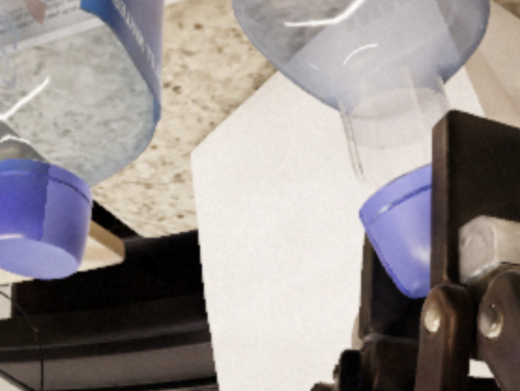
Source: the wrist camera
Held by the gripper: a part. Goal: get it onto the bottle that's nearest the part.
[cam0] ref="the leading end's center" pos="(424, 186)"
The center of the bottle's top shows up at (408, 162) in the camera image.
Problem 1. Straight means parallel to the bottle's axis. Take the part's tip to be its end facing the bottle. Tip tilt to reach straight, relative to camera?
9° away from the camera.
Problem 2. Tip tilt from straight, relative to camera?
9° toward the camera.
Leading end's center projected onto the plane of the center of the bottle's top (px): (418, 164)
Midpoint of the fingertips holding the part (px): (446, 168)
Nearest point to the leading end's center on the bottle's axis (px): (415, 185)
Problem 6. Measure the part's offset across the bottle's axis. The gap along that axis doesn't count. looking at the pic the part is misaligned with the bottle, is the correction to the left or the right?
to the left
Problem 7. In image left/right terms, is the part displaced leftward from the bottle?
No
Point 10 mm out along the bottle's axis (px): (419, 202)
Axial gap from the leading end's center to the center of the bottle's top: 5.8 mm
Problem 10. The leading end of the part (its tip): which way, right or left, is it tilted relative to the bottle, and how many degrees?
Left, 8°
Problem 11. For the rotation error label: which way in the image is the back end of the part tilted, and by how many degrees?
Right, 8°
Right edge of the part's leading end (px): (490, 158)
